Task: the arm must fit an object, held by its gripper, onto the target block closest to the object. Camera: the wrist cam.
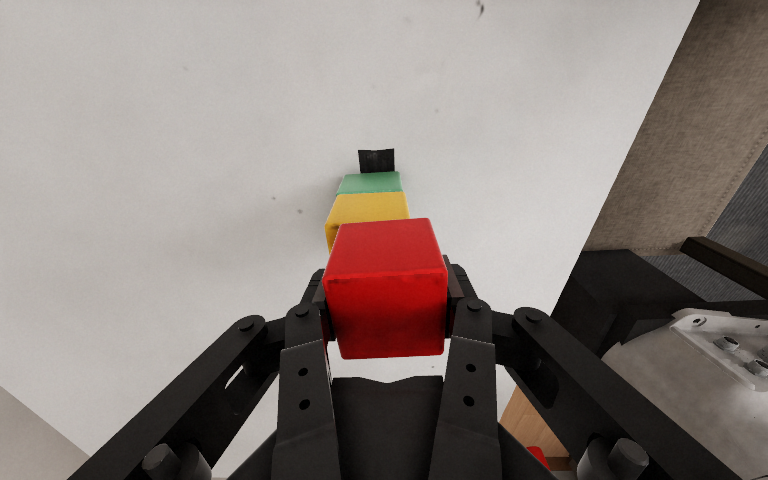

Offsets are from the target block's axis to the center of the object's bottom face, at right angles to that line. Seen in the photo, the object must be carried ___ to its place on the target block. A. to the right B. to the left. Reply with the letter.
B
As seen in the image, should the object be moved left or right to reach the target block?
Left
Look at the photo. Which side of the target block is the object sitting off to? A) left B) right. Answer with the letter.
B
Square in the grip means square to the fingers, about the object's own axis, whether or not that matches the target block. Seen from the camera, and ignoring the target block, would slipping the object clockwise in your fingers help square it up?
Yes
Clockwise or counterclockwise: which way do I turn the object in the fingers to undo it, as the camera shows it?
clockwise
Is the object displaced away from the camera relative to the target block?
No
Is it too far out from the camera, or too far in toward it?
Too far in toward the camera, 3.9 mm.
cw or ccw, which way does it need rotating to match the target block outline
cw
